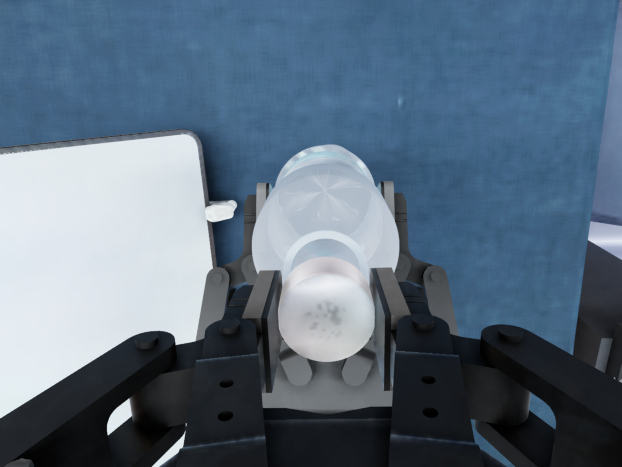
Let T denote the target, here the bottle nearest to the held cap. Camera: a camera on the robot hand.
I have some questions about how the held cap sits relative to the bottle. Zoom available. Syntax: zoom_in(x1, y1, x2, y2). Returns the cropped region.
zoom_in(210, 190, 400, 380)
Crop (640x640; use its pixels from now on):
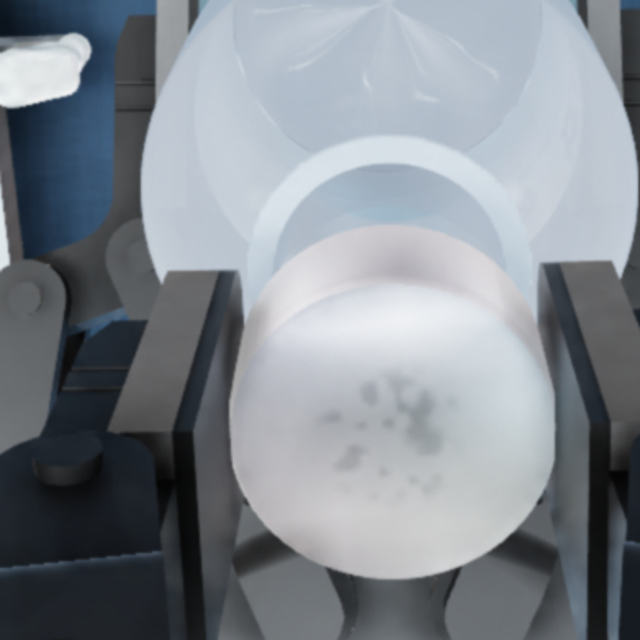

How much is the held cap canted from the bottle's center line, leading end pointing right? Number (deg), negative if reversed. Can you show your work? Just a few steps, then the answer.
Leading end at [390, 367]
10 mm back along its center line: [391, 413]
If it were straight, that would be at [390, 413]
The difference has a component of 1.1 px right
At about 10.79 px/mm, that's 1.1 / 10.79 = 0.1 mm
Its back end leans asin(0.1 / 10) = 1° that way, so its leading end points left
=> -1

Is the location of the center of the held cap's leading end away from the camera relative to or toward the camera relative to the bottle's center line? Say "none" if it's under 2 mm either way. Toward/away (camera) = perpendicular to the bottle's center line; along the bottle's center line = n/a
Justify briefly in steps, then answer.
Leading end at [390, 367], bottle at [388, 273]
Gap along the axis ≈ 17.9 mm
Pushed straight on, it lands at [389, 298]
Its miss has a component of 24.2 px away from the camera
Scale that way ≈ 8.58 px/mm
Offset = 24.2 / 8.58 = 2.8 mm
=> away
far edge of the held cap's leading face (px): [391, 504]
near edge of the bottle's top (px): [387, 135]
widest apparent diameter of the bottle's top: 288 px
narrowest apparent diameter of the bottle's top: 267 px
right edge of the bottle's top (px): [533, 272]
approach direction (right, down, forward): [0.03, -0.30, 0.96]
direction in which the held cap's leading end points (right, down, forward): [0.02, -0.29, 0.96]
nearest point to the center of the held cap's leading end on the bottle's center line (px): [389, 341]
